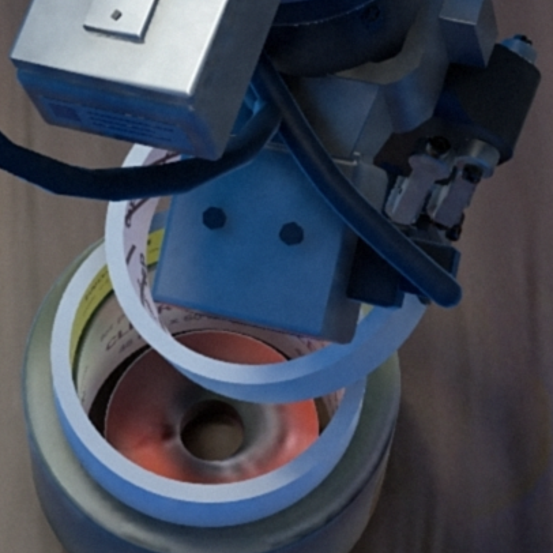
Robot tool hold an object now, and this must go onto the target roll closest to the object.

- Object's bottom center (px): (284, 245)
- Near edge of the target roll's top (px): (198, 503)
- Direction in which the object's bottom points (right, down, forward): [0.25, 0.28, 0.93]
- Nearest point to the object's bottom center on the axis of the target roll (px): (211, 323)
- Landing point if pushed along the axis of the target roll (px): (281, 273)
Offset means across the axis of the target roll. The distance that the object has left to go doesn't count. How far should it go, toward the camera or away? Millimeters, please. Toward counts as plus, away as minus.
+26.3 mm
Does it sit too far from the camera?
Yes.
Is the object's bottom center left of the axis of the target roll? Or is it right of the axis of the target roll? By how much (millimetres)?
Right, 19.6 mm
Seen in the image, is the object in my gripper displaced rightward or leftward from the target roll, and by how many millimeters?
Rightward, 19.6 mm
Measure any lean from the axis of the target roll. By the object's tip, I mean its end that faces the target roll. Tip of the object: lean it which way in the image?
Left
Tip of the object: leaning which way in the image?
Right
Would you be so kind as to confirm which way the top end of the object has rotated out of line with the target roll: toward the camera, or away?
Toward
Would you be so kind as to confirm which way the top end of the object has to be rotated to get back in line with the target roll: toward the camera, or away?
Away
